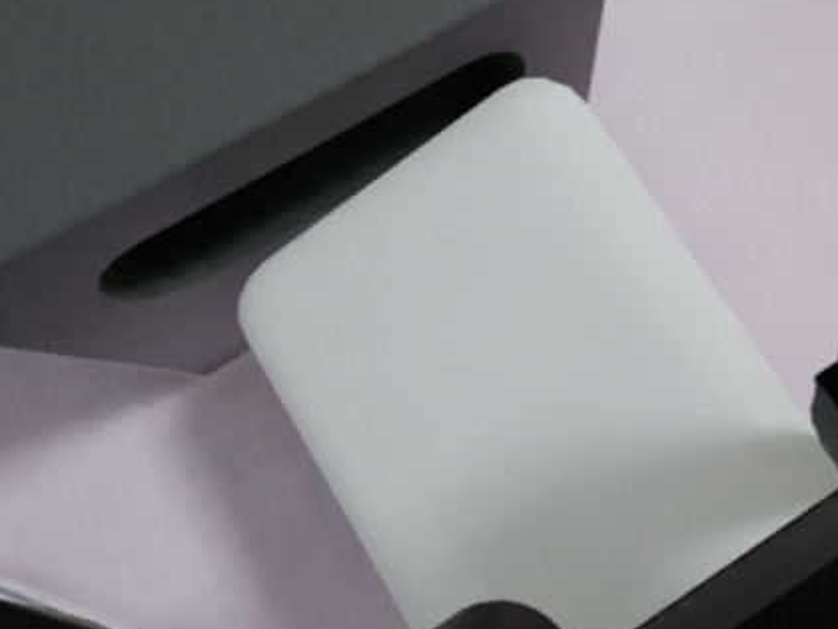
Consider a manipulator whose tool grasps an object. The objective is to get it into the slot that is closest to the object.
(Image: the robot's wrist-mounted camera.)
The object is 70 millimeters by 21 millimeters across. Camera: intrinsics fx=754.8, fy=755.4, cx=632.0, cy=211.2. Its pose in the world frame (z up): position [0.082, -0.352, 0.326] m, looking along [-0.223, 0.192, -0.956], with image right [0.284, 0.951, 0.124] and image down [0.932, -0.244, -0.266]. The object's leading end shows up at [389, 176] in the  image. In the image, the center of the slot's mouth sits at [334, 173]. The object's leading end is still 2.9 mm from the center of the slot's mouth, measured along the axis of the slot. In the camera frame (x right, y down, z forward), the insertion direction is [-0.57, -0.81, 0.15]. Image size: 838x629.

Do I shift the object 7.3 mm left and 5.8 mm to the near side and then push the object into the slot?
Not yet. Roll the object 19° clockwise, as seen from its tail end. Then make that move, and slide it straight in.
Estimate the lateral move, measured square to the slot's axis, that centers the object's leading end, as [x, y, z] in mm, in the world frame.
[2.3, -6.9, 5.9]
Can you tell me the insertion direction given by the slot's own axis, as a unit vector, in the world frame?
[-0.95, -0.31, 0.00]
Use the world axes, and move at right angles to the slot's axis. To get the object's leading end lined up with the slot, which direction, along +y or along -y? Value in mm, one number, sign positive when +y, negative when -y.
-6.9
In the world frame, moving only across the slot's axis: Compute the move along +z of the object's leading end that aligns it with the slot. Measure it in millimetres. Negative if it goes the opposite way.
5.9
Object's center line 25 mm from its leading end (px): [465, 296]
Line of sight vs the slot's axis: 67°
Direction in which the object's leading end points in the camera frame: [-0.56, -0.81, 0.17]
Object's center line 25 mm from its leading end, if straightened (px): [467, 296]
